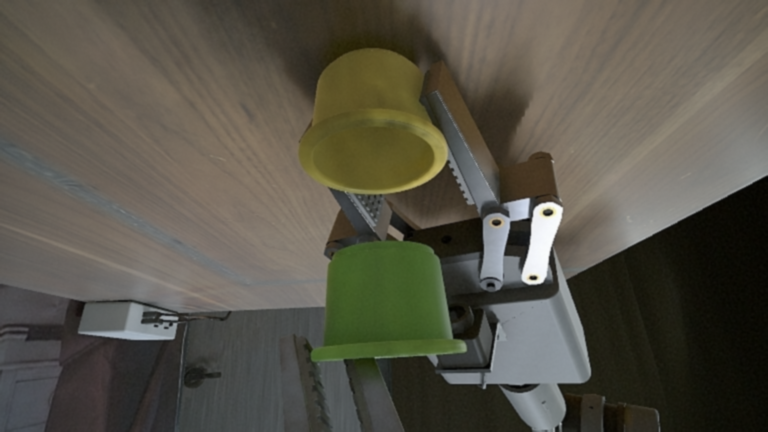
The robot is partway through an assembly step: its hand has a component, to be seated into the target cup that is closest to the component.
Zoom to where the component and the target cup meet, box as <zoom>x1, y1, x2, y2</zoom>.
<zoom>210, 52, 590, 432</zoom>
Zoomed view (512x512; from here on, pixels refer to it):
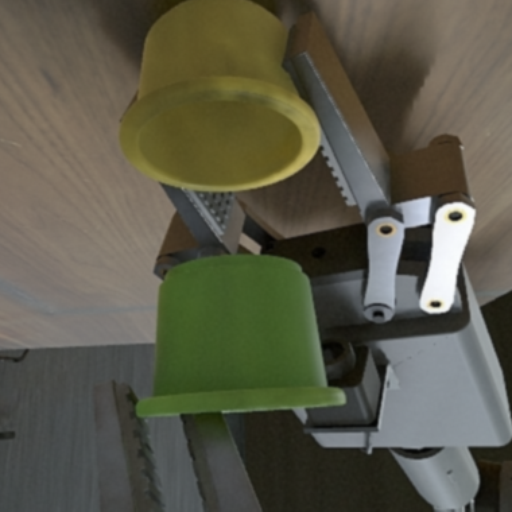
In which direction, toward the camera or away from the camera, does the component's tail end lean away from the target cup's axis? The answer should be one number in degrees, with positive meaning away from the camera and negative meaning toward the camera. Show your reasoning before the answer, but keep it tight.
If it were straight, the component would be seen about 74° from end-on
It's seen about 75° from end-on
Its tail end leans 75 - 74 = 1° away from the camera, so its leading end points toward the camera
So: 1
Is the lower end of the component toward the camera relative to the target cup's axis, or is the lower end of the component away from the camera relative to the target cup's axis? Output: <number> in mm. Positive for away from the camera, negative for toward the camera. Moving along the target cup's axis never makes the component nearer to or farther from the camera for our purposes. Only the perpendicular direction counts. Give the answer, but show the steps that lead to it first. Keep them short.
Leading end at (233, 274), target cup at (220, 149)
Gap along the axis ≈ 33.2 mm
Pushed straight in, it lands at (228, 164)
Its miss has a component of 14.9 px away from the camera
Scale that way ≈ 1.73 px/mm
Offset = 14.9 / 1.73 = 8.6 mm
So: 8.6
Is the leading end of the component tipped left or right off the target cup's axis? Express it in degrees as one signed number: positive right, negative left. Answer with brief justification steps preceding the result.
Leading end at (233, 274)
30 mm back along its center line: (240, 392)
If it were straight, that would be at (238, 392)
The difference has a component of 1.7 px right
At about 4.07 px/mm, that's 1.7 / 4.07 = 0.4 mm
Its tail end leans asin(0.4 / 30) = 1° that way, so its leading end points left
So: -1
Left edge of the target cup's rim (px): (137, 152)
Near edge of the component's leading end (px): (233, 254)
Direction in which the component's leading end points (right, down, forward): [-0.06, -0.93, 0.36]
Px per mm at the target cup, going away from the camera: 1.8
